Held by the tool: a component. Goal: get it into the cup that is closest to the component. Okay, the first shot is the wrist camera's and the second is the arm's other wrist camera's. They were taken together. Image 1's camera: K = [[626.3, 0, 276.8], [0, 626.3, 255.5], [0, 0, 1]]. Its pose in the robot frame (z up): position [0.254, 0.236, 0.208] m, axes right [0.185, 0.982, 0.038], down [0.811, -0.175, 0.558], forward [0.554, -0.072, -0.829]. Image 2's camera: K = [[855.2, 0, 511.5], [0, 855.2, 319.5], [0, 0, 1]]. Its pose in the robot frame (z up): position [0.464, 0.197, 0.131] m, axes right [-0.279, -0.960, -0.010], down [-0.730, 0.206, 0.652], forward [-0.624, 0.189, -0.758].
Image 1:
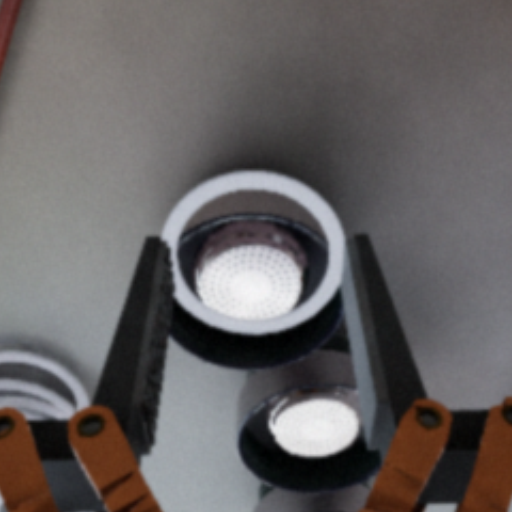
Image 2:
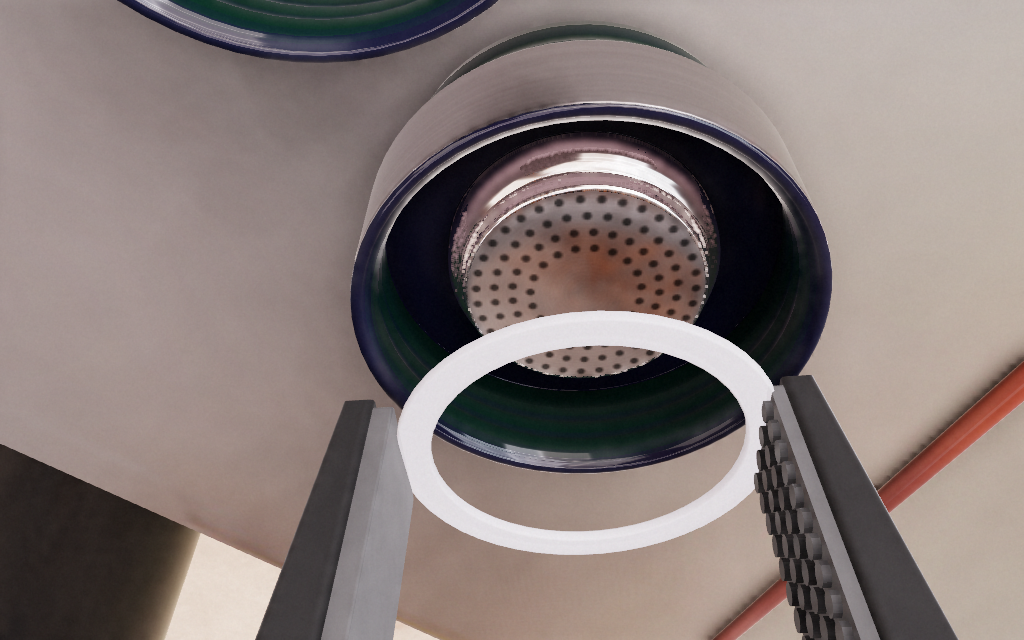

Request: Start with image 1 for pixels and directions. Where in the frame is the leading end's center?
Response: (253, 256)
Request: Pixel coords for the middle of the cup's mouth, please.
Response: (251, 299)
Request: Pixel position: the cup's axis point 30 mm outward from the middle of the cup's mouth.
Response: (251, 360)
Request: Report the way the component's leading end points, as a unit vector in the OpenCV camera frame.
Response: [-0.02, -0.50, 0.87]
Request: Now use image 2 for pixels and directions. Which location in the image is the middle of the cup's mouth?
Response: (588, 323)
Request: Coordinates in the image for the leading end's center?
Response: (587, 445)
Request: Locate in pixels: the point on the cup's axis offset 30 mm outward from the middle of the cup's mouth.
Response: (602, 491)
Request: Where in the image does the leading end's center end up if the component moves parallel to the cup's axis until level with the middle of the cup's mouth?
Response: (585, 422)
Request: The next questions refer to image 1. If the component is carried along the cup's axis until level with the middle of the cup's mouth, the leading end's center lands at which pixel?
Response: (253, 248)
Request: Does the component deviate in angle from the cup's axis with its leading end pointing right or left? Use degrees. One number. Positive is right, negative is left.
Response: 1.2
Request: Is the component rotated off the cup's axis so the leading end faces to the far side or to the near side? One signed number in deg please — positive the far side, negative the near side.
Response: 3.9
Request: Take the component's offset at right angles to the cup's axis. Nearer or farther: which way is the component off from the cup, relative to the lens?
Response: Nearer
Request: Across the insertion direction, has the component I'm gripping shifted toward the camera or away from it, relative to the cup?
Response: It has shifted toward the camera.
